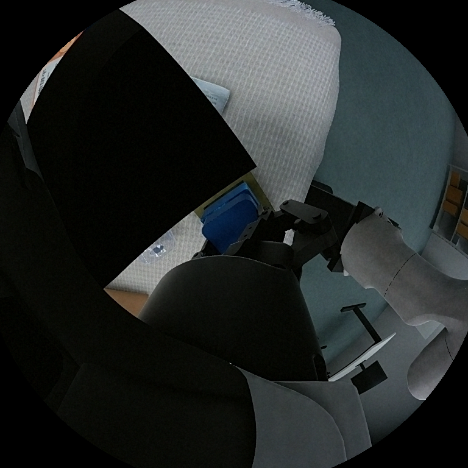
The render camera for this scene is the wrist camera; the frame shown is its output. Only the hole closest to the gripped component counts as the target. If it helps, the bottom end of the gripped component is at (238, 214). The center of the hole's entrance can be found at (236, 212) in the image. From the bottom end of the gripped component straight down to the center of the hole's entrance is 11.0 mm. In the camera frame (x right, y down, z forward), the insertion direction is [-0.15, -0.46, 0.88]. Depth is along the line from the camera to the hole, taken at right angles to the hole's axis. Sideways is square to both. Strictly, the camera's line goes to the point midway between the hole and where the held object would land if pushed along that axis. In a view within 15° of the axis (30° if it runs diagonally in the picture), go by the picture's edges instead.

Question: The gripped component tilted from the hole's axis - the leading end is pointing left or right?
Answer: right
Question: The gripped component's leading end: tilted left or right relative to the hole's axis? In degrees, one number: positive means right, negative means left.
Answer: +8
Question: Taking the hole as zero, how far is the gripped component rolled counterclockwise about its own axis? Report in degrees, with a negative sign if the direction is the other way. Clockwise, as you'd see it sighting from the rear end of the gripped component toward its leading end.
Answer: +1
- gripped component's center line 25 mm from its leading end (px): (238, 222)
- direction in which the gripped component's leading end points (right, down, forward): [0.00, -0.47, 0.88]
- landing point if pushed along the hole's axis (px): (236, 212)
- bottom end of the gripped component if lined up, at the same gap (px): (237, 215)
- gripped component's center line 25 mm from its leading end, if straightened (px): (241, 222)
